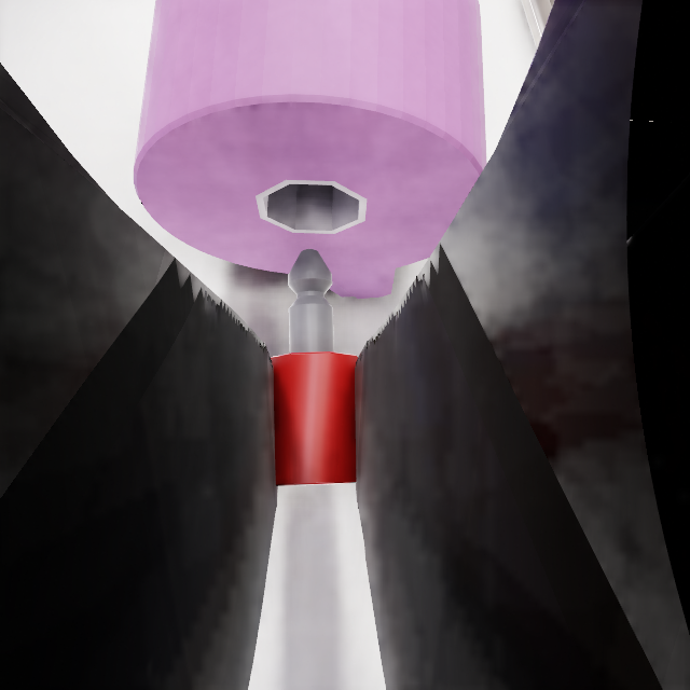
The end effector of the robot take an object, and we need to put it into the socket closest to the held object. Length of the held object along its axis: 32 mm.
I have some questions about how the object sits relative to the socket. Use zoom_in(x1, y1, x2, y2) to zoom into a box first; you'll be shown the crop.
zoom_in(140, 110, 570, 540)
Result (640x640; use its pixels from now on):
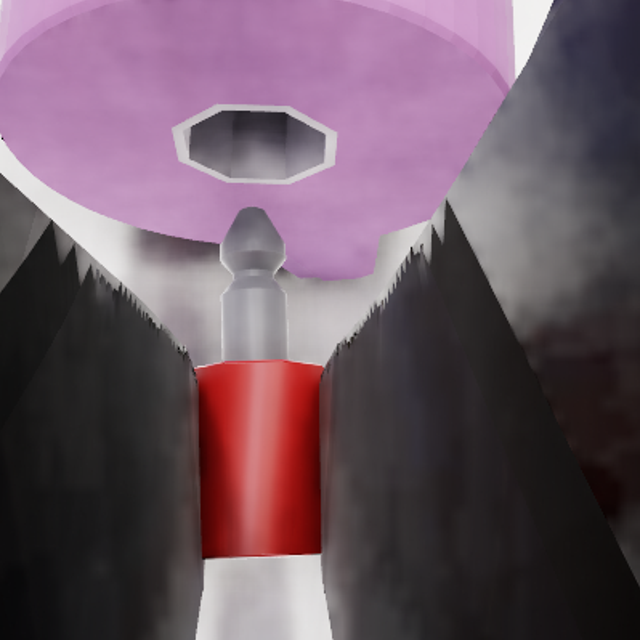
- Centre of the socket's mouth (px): (255, 147)
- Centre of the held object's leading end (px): (251, 209)
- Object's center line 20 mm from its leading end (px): (257, 425)
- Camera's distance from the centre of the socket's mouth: 9.6 cm
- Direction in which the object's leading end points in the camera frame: [-0.03, -0.98, 0.18]
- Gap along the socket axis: 4 mm
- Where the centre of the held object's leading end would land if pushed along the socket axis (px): (253, 166)

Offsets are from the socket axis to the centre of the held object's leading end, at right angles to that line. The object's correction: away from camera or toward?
Toward the camera.

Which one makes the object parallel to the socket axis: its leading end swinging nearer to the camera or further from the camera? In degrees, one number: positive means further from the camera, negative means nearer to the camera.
7

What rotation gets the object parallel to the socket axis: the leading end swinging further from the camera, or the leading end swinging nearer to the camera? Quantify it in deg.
7 degrees further

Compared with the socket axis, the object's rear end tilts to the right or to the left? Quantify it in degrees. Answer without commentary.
4 degrees right
